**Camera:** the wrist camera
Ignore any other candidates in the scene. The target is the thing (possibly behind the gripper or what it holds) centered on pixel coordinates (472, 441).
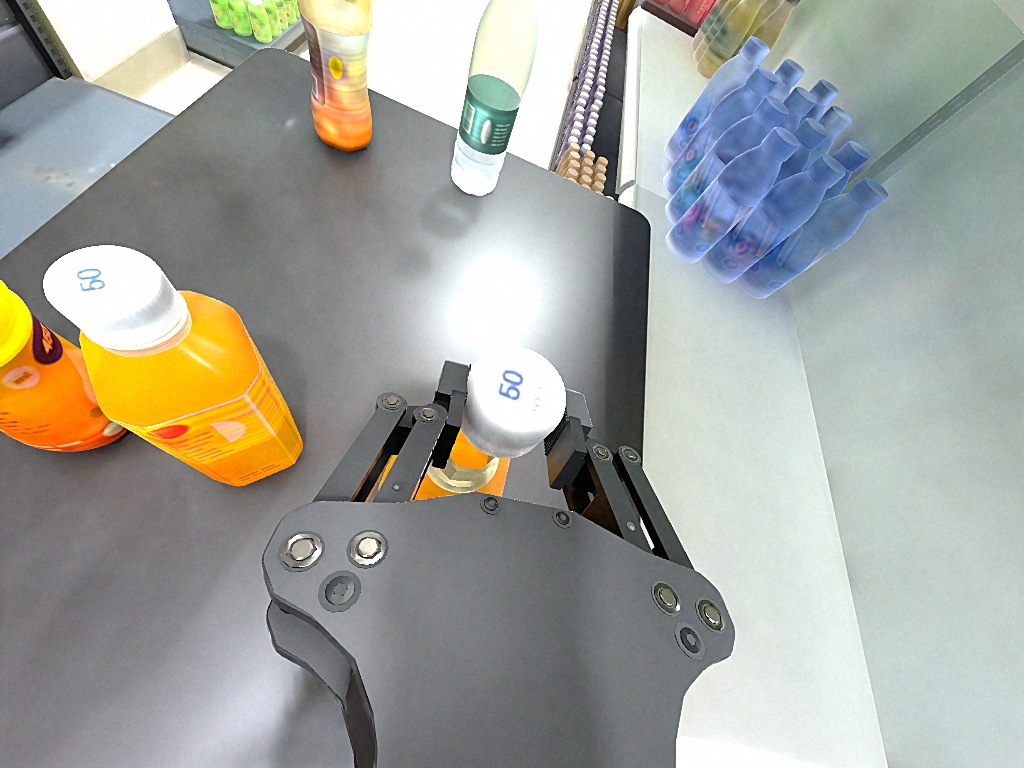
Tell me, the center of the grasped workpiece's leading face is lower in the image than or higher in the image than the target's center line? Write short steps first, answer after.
Lower end at (502, 413), target at (472, 441)
Gap along the axis ≈ 26.2 mm
Pushed straight on, it lands at (483, 436)
Its miss has a component of 6.3 px up in the image
Scale that way ≈ 2.37 px/mm
Offset = 6.3 / 2.37 = 2.7 mm
Final answer: higher
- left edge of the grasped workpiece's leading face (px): (456, 408)
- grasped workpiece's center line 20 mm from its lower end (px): (519, 389)
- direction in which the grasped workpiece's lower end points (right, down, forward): [-0.30, 0.44, 0.85]
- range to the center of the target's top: 15.7 cm
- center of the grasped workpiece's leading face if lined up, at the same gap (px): (488, 419)
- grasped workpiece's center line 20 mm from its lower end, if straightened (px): (520, 390)
